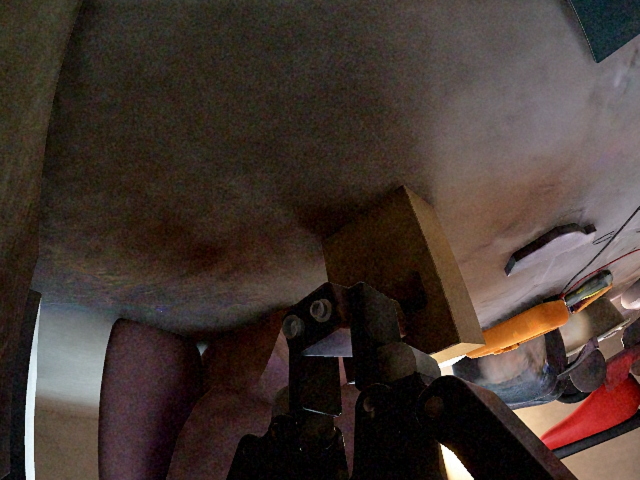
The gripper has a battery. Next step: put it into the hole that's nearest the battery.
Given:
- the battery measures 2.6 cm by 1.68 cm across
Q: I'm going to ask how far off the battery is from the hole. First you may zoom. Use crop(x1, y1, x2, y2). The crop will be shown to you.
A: crop(260, 220, 470, 430)
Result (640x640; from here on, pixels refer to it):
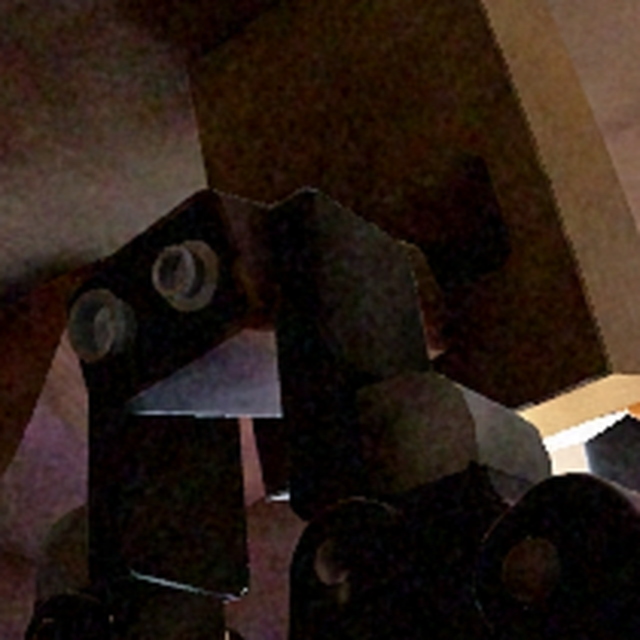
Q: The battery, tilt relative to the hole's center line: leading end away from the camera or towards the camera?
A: away
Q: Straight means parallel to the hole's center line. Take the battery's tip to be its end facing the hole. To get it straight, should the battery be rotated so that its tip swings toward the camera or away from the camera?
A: Toward the camera
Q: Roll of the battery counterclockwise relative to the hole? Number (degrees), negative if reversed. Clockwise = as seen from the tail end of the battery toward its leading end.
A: 8
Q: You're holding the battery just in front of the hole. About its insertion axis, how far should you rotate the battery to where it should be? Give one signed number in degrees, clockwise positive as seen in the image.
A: +8°
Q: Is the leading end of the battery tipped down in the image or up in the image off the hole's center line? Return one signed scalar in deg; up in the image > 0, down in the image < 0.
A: 1
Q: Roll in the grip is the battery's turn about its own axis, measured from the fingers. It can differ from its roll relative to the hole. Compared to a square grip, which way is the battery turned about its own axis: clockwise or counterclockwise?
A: counterclockwise
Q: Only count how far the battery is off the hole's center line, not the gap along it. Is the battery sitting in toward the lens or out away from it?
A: out
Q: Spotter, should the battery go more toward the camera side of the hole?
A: Yes
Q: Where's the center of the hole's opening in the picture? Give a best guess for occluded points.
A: x=419, y=241
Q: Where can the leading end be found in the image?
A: x=368, y=332
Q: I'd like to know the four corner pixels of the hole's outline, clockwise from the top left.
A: x=333, y=224, x=479, y=143, x=517, y=259, x=360, y=333
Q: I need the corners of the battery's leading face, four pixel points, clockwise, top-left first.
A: x=283, y=323, x=417, y=236, x=464, y=341, x=319, y=423
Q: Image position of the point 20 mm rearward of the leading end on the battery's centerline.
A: x=285, y=322
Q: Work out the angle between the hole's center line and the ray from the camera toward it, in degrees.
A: 34
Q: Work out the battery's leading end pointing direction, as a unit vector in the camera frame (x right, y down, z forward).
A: [0.67, 0.28, 0.69]
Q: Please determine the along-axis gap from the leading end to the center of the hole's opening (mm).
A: 2.3
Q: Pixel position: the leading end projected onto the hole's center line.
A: x=410, y=238
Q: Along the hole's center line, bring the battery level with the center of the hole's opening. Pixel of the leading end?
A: x=377, y=333
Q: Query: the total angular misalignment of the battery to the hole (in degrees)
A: 4
